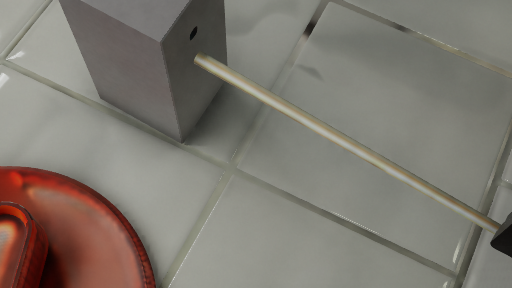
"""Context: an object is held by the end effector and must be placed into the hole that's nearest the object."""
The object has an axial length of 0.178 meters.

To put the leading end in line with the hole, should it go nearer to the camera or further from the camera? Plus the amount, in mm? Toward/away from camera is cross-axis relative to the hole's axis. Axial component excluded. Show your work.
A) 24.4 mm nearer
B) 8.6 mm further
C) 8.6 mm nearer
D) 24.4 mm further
Leading end at [197, 56], hole at [193, 33]
Gap along the axis ≈ 7.7 mm
Pushed straight in, it lands at [177, 46]
Its miss has a component of 7.9 px nearer to the camera
Scale that way ≈ 0.92 px/mm
Offset = 7.9 / 0.92 = 8.6 mm
=> B
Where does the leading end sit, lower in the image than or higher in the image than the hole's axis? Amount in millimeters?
6.6 mm lower
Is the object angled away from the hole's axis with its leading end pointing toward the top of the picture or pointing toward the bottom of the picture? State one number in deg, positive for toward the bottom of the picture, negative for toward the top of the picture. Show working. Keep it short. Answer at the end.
Leading end at [197, 56]
50 mm back along its center line: [326, 131]
If it were straight, that would be at [328, 126]
The difference has a component of 5.3 px toward the bottom of the picture
At about 3.06 px/mm, that's 5.3 / 3.06 = 1.7 mm
Its tail end leans asin(1.7 / 50) = 2° that way, so its leading end points toward the top of the picture
=> -2
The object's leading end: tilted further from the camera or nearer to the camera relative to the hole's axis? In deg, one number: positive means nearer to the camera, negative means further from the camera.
+4
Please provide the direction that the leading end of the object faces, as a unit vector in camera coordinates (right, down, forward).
[-0.86, -0.50, 0.11]
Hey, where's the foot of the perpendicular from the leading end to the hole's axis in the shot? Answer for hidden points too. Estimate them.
[212, 43]
